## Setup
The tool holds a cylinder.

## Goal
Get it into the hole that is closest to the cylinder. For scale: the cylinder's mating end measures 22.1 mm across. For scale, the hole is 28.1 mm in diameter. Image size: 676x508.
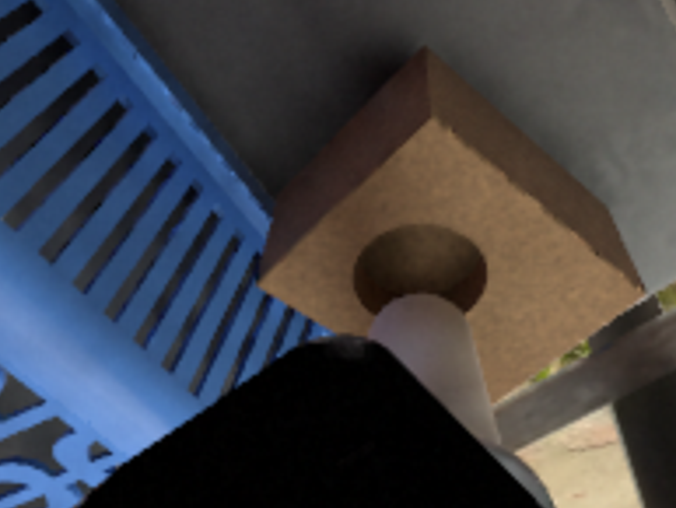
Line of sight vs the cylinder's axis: 22°
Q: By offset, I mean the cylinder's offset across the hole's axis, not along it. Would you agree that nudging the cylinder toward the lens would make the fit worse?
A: No
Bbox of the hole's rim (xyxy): [352, 224, 487, 327]
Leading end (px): (420, 343)
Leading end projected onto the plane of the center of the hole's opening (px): (419, 322)
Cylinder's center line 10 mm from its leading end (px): (421, 362)
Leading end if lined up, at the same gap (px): (421, 298)
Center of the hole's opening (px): (420, 278)
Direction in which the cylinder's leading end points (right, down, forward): [-0.06, -0.14, 0.99]
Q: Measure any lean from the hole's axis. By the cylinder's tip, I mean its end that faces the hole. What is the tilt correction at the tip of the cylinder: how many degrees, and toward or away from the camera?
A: 24° toward the camera
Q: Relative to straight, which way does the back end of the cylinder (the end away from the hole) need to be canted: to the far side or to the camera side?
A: Far side
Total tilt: 24°
